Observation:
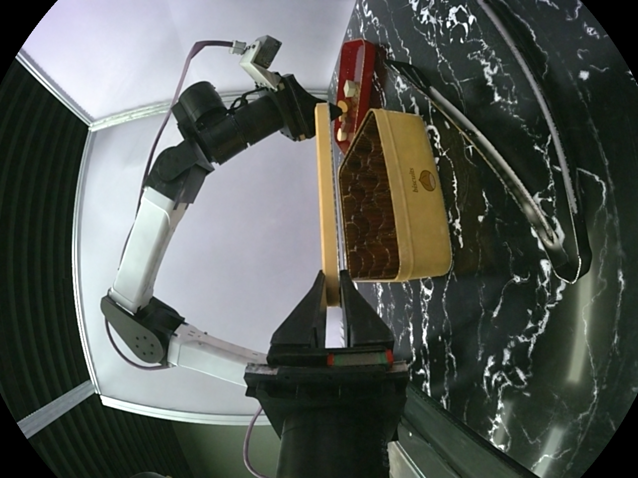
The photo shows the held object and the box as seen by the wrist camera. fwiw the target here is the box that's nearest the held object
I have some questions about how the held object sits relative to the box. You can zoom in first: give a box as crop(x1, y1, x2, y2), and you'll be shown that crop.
crop(210, 0, 590, 380)
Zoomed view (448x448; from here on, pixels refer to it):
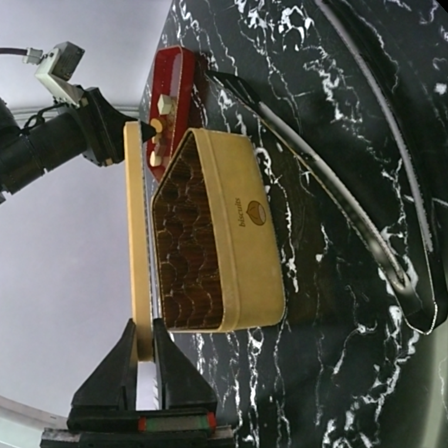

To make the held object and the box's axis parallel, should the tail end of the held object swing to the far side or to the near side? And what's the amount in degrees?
13° to the near side

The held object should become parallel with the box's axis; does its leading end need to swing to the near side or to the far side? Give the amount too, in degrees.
13° to the far side

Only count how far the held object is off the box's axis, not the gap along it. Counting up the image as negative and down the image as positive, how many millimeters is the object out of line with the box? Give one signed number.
+6.4 mm

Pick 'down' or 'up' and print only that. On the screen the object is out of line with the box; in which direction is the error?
down

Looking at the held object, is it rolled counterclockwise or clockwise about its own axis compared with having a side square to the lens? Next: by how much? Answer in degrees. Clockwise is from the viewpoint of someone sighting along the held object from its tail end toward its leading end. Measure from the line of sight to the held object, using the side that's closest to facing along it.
12° counterclockwise

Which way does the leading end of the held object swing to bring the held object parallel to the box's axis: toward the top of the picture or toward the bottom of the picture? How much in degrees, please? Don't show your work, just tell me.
2° down

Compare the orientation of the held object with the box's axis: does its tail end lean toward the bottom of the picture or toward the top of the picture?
down

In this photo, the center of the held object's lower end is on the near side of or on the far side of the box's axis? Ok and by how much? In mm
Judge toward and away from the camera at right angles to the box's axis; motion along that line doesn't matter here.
Can't tell exactly from this view: somewhere between 28.0 mm to the near side and 14.0 mm to the near side. I'd look again from closer, or from another side.

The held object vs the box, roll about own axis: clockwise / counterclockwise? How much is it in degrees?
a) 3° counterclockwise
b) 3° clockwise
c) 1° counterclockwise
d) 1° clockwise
b
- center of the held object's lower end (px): (150, 251)
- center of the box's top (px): (176, 244)
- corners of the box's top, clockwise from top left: (192, 118), (227, 332), (161, 332), (149, 202)
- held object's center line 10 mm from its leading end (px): (140, 252)
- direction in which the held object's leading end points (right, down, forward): [1.00, -0.05, -0.08]
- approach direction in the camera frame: [0.99, -0.05, 0.15]
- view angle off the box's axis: 71°
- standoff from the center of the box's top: 33.2 mm
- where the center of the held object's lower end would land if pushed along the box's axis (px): (183, 250)
